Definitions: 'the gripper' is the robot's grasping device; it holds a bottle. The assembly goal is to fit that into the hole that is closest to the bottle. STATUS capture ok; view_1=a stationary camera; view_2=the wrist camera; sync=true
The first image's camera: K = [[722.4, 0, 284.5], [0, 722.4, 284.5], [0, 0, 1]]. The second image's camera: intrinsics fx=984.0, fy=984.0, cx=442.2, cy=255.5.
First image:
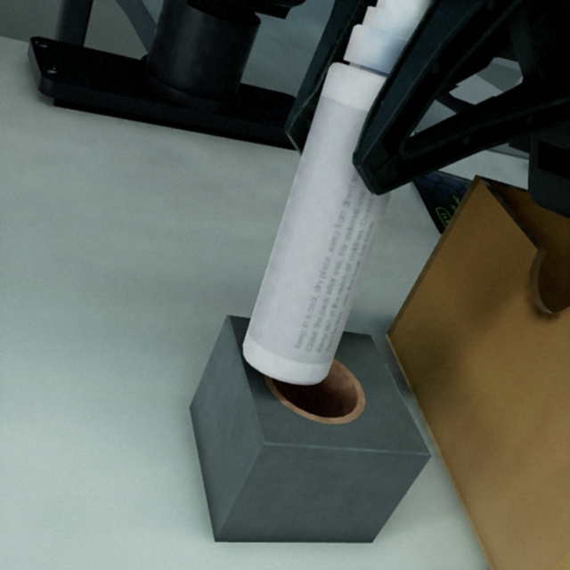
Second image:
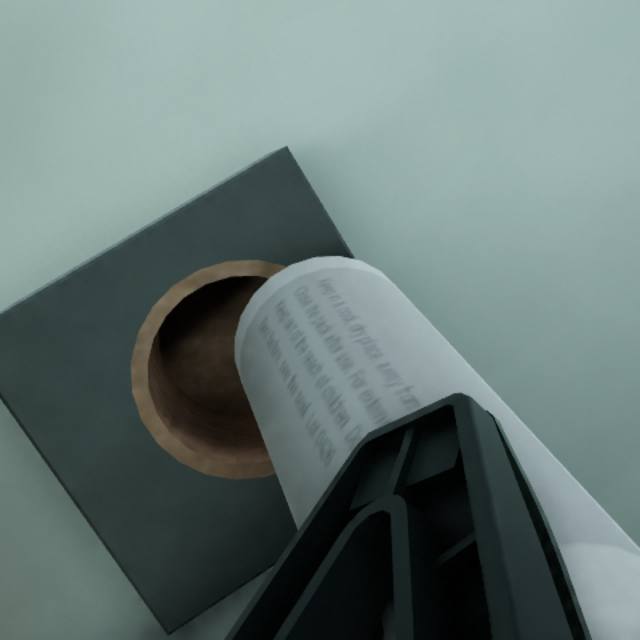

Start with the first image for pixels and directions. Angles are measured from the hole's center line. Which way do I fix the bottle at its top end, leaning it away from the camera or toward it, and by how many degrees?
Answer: Toward the camera, 13°
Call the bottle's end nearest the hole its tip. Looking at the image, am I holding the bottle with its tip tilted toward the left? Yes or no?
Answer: No
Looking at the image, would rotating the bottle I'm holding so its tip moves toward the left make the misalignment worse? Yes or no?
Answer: No
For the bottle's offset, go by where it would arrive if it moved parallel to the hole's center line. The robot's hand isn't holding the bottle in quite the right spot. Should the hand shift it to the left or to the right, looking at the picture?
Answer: It should shift it to the right.
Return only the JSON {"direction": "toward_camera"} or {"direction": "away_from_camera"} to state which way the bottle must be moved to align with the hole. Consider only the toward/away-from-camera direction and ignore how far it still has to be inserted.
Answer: {"direction": "away_from_camera"}
